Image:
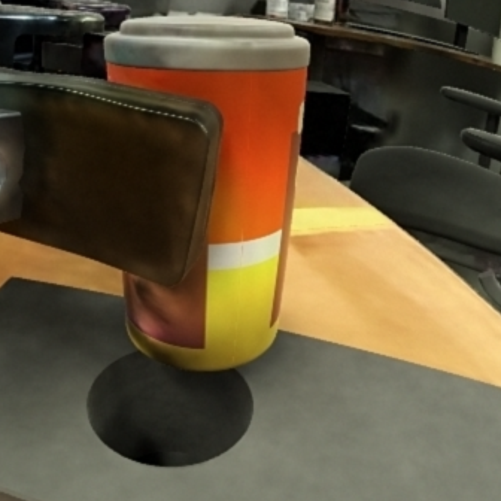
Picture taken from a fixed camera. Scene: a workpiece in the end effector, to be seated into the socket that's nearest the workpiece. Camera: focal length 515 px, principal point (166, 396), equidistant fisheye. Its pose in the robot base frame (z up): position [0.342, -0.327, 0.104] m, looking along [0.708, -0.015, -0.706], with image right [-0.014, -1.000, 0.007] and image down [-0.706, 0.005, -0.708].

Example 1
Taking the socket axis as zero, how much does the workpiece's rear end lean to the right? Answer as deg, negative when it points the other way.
-1

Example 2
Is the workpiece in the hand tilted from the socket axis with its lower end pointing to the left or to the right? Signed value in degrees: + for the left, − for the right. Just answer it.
-1

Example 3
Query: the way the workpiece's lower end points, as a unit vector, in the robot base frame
[0.00, -0.03, -1.00]

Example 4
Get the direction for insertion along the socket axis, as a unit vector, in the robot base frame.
[0.00, 0.00, -1.00]

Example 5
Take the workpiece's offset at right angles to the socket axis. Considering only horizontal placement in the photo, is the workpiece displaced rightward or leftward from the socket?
It's displaced rightward.

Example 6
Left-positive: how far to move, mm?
4.8 mm

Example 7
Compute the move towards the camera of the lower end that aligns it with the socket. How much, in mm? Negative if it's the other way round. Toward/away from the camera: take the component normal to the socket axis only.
13.9

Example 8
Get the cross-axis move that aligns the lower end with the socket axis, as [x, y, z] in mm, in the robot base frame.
[-13.6, 5.8, 0.0]
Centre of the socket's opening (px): (170, 399)
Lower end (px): (201, 323)
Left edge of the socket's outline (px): (86, 395)
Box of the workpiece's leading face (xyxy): [126, 282, 276, 374]
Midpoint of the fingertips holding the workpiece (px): (252, 162)
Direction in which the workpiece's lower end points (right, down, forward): [0.02, 0.71, 0.71]
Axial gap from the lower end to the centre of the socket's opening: 5.5 mm
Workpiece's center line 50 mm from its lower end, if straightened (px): (216, 25)
